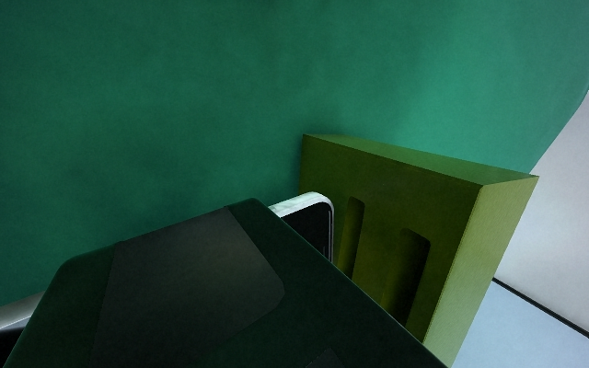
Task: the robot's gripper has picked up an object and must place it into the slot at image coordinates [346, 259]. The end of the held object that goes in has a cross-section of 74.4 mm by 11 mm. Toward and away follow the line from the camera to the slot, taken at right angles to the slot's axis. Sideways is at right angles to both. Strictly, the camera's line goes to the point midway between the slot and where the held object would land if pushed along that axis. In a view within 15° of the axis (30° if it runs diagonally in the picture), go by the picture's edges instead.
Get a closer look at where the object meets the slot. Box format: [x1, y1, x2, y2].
[230, 128, 470, 368]
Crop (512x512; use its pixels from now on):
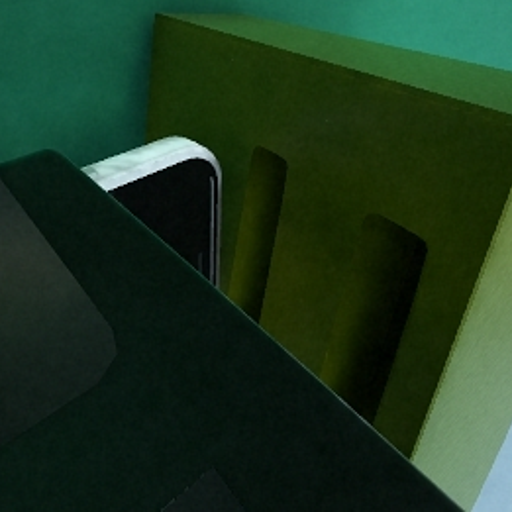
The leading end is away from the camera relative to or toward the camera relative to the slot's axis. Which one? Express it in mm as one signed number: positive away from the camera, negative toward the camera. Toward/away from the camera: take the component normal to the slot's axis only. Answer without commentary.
4.3
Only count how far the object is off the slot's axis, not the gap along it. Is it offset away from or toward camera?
Away
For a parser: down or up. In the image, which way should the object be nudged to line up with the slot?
down
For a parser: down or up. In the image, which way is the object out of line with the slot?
up
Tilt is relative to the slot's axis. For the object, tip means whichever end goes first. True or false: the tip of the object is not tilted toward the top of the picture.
False
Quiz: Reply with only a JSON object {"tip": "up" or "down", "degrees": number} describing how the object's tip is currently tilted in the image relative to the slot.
{"tip": "up", "degrees": 12}
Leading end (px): (210, 246)
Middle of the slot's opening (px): (247, 280)
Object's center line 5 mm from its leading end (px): (196, 253)
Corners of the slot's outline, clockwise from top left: (252, 140), (289, 161), (243, 406), (216, 368)
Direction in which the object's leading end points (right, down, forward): [0.83, -0.27, 0.48]
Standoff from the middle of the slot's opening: 5.7 mm
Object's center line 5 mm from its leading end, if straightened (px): (195, 250)
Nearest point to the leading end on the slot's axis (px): (230, 285)
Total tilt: 12 degrees
